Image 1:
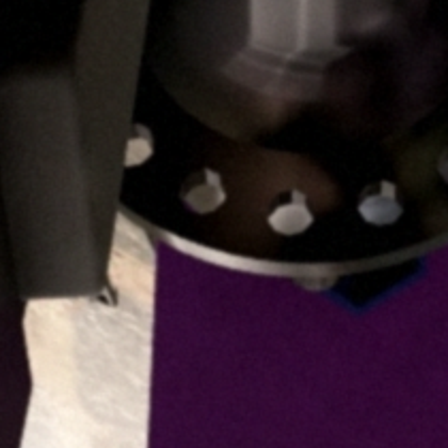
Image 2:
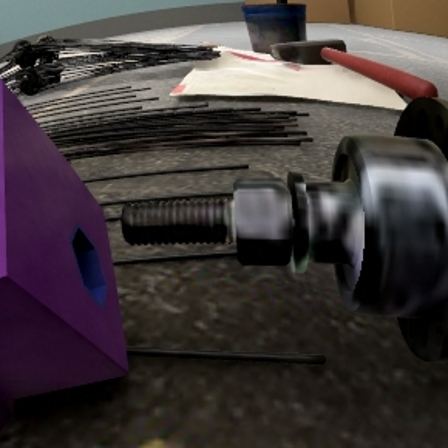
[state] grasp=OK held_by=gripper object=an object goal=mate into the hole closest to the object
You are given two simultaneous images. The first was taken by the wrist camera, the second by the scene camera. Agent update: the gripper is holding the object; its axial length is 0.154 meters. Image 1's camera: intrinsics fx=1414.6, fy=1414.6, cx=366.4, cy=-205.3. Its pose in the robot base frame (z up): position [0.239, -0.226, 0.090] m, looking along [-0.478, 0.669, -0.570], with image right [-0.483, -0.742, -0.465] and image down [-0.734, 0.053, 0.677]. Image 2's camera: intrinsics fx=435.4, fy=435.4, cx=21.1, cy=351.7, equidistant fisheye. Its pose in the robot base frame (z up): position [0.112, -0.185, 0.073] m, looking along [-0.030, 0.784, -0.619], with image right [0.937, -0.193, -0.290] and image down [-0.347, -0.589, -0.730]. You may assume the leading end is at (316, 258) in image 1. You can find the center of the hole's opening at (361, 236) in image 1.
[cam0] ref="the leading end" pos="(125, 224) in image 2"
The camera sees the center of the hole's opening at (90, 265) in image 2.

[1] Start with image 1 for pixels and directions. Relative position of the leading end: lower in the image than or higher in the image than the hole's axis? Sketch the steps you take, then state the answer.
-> Leading end at (316, 258), hole at (361, 236)
Gap along the axis ≈ 9.2 mm
Pushed straight in, it lands at (338, 279)
Its miss has a component of 41.1 px down in the image
Scale that way ≈ 9.1 px/mm
Offset = 41.1 / 9.1 = 4.5 mm
Answer: lower
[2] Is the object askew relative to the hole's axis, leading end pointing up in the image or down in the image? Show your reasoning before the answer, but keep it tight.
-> Leading end at (316, 258)
50 mm back along its center line: (312, 20)
If it were straight, that would be at (149, 90)
The difference has a component of 64.9 px up in the image
At about 12.14 px/mm, that's 64.9 / 12.14 = 5.3 mm
Its rear end leans asin(5.3 / 50) = 6° that way, so its leading end points down in the image
Answer: down
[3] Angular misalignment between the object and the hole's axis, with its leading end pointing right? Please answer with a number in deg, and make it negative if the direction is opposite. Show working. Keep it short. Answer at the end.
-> Leading end at (316, 258)
50 mm back along its center line: (312, 20)
If it were straight, that would be at (149, 90)
The difference has a component of 153.0 px right
At about 12.36 px/mm, that's 153.0 / 12.36 = 12.4 mm
Its rear end leans asin(12.4 / 50) = 14° that way, so its leading end points left
Answer: -14
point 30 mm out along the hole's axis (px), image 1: (288, 151)
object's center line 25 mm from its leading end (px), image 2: (271, 221)
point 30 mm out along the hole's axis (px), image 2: (247, 216)
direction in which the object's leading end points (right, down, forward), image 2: [-0.88, -0.04, 0.48]
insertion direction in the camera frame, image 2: [-0.85, 0.23, 0.48]
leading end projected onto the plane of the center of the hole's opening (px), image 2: (78, 241)
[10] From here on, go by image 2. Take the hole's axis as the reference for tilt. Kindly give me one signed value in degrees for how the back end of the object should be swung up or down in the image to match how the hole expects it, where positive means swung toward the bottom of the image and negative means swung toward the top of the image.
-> -15°
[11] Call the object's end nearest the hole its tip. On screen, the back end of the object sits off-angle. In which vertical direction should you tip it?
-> Up
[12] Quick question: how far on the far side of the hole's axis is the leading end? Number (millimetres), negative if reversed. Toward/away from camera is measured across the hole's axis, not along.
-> -1.9
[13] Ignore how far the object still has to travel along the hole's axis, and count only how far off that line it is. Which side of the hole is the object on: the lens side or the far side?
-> the lens side
